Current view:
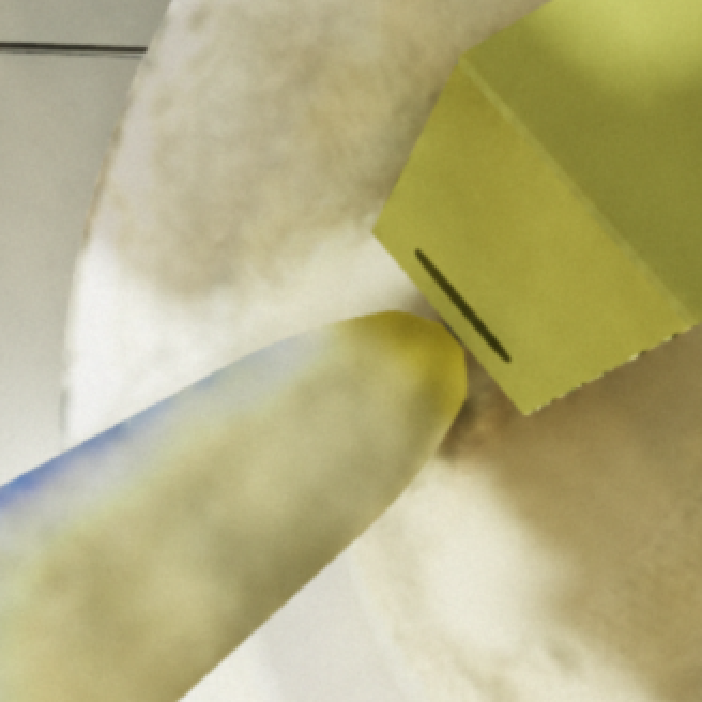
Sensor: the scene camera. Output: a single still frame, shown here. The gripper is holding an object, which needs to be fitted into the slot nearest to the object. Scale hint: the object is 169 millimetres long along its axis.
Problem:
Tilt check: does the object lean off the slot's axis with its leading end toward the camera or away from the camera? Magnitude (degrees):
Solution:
away, 21°
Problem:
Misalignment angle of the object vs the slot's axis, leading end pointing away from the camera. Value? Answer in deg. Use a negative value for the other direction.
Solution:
+21
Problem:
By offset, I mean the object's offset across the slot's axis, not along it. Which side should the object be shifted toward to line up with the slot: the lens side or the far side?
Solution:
the far side
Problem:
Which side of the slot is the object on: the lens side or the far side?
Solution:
the lens side
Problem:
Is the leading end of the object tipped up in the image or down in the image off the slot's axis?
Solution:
down
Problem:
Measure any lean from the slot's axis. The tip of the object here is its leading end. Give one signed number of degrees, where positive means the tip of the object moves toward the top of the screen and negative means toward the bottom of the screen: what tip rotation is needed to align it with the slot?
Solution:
2
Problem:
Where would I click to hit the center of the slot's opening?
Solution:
x=462, y=305
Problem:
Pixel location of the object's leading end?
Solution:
x=451, y=338
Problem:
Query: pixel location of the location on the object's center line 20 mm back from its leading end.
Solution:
x=334, y=417
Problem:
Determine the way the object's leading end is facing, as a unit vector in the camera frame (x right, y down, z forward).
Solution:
[0.67, -0.45, 0.59]
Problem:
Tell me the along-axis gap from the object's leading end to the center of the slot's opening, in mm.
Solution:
11 mm
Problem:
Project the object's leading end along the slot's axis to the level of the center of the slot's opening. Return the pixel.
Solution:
x=519, y=286
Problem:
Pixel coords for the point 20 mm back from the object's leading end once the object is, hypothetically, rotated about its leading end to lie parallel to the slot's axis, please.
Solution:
x=309, y=447
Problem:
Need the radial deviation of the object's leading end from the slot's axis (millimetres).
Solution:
11 mm
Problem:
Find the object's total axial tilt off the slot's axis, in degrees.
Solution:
21°
